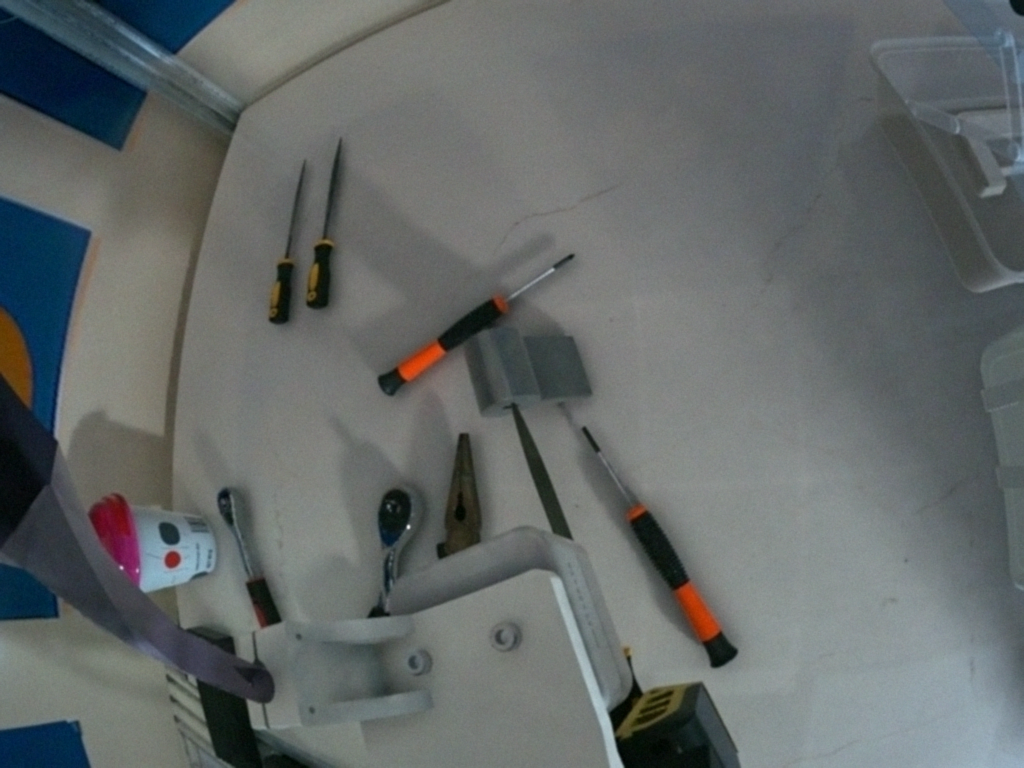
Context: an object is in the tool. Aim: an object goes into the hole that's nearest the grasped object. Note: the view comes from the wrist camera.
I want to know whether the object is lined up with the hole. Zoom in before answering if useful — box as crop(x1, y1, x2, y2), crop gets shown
crop(460, 360, 560, 460)
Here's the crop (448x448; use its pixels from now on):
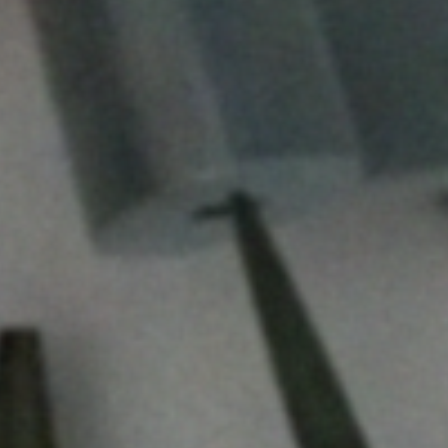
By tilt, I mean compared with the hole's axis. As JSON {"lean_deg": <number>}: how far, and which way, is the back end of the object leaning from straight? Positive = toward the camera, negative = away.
{"lean_deg": 9}
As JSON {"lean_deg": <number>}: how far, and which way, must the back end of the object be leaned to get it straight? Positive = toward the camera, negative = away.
{"lean_deg": -9}
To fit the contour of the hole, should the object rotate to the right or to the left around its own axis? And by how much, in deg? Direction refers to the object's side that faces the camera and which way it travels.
Hard to tell from this view: somewhere between 19° left and 14° right. A closer look or another angle would help.
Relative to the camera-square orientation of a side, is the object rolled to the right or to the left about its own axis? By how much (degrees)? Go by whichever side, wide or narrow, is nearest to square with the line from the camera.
Unclear from this view: probably between 13° right and 46° right. I'd look again from closer, or from another side.
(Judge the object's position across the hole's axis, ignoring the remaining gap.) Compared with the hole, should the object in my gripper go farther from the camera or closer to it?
It should go farther from the camera.
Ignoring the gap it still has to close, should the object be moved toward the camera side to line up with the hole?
No
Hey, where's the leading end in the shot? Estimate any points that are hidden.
(236, 192)
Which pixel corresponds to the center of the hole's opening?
(228, 210)
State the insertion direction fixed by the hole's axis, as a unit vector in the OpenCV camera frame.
[-0.27, -0.92, 0.29]
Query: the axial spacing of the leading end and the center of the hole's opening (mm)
2.3 mm
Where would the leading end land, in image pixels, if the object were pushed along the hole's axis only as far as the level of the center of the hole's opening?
(229, 171)
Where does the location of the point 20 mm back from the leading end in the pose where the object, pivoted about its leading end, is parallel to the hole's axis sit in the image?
(292, 382)
